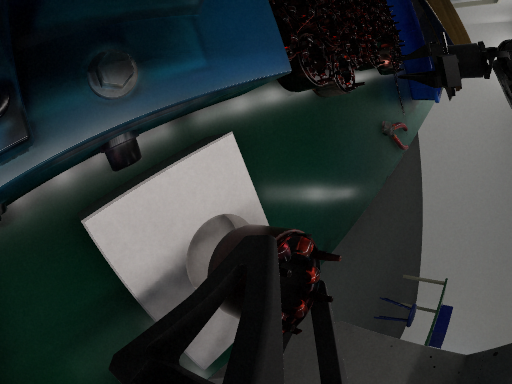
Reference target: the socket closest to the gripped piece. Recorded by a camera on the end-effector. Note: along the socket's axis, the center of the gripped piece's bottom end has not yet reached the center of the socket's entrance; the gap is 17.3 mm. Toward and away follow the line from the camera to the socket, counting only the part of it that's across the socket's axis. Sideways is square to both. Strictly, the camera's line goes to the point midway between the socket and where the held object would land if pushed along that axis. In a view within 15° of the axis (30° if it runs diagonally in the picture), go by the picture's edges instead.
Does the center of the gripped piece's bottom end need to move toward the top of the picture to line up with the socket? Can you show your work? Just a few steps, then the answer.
Leading end at (243, 270), socket at (225, 257)
Gap along the axis ≈ 17.3 mm
Pushed straight in, it lands at (223, 261)
Its miss has a component of 4.9 px toward the bottom of the picture
Scale that way ≈ 1.73 px/mm
Offset = 4.9 / 1.73 = 2.8 mm
Answer: Yes
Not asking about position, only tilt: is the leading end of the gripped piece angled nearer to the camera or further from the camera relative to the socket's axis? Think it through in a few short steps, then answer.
If it were straight, the gripped piece would be seen about 44° from end-on
It's seen about 47° from end-on
Its back end leans 47 - 44 = 3° further from the camera, so its leading end points nearer to the camera
Answer: Nearer
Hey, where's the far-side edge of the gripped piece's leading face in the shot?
(268, 279)
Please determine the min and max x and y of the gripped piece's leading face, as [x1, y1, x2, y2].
[207, 226, 271, 311]
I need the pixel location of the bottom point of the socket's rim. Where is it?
(208, 297)
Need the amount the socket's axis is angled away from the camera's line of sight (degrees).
40°
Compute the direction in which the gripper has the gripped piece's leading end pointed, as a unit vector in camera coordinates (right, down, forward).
[-0.73, 0.00, 0.68]
